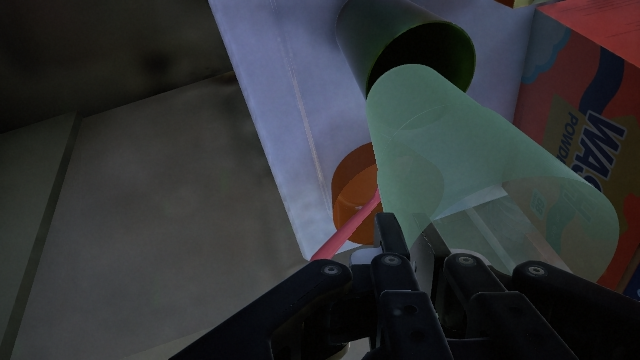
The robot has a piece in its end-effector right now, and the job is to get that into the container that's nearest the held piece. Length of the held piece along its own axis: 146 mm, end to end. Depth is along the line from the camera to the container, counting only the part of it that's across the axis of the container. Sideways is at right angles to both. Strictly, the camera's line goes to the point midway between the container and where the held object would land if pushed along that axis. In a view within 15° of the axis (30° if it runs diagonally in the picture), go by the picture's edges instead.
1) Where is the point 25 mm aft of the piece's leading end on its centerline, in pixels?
(416, 120)
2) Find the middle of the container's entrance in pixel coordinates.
(421, 79)
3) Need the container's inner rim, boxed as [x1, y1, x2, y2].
[367, 22, 474, 128]
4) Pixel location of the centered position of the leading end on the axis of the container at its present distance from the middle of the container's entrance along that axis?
(429, 88)
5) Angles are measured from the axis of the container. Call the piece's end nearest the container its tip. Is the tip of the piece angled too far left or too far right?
Too far right
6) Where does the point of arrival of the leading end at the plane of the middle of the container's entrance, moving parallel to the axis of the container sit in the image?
(398, 94)
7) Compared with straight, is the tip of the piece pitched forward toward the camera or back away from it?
The tip is pitched back away from the camera.
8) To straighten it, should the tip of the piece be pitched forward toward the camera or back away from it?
The tip should be pitched forward toward the camera.
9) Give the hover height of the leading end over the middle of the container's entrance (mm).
12.0 mm
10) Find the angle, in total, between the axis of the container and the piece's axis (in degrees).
12 degrees
